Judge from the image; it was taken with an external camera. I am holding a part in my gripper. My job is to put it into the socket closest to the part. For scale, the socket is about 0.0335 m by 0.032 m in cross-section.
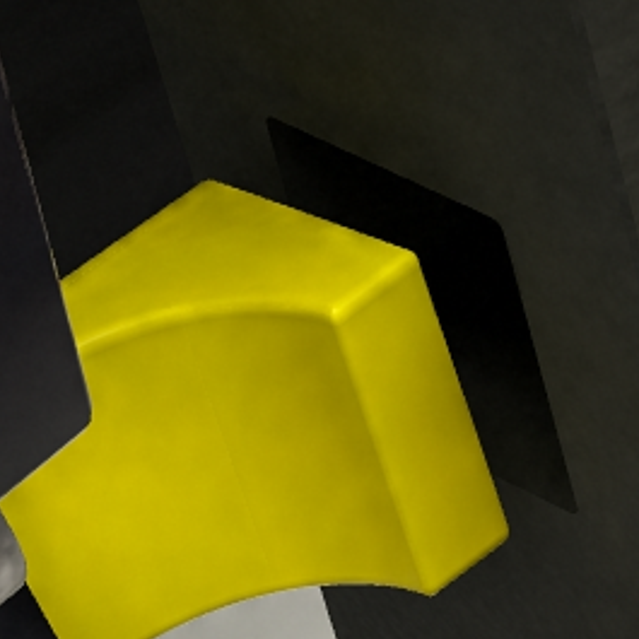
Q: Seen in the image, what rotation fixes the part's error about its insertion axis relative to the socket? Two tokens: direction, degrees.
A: clockwise 5
